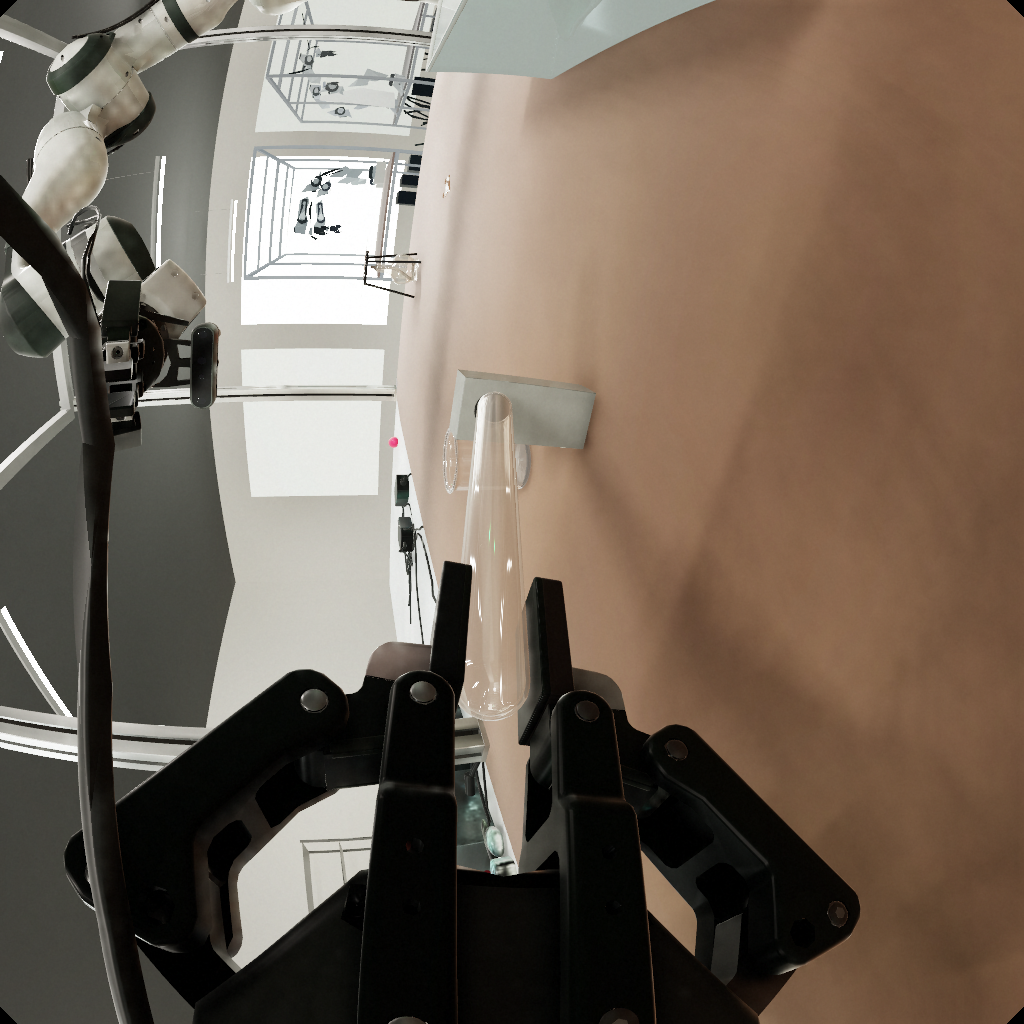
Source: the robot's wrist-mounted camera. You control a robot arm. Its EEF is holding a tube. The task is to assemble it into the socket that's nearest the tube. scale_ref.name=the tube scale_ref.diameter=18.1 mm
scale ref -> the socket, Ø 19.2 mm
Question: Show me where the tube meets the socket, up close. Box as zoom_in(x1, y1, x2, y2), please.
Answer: zoom_in(450, 360, 580, 490)
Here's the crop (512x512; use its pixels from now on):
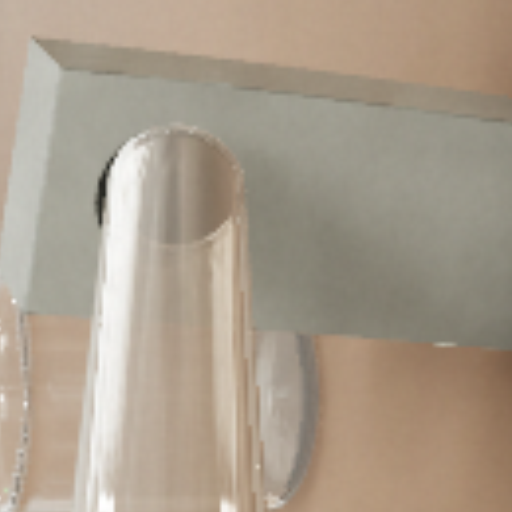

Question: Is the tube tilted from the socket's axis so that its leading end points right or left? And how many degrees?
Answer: 15.3° right

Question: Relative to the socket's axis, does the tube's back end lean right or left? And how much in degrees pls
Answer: 15.3° left
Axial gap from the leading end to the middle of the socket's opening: 3 mm
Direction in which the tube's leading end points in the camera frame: [-0.02, -0.54, 0.84]

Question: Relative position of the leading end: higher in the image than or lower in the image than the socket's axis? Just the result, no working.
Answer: Higher
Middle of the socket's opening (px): (166, 197)
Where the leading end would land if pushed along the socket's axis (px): (170, 183)
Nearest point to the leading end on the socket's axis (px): (171, 203)
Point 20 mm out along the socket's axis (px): (207, 241)

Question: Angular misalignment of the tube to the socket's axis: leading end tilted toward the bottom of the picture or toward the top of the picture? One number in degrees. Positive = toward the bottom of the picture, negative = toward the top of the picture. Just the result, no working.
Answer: -4.3
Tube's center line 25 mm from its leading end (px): (174, 261)
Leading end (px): (175, 188)
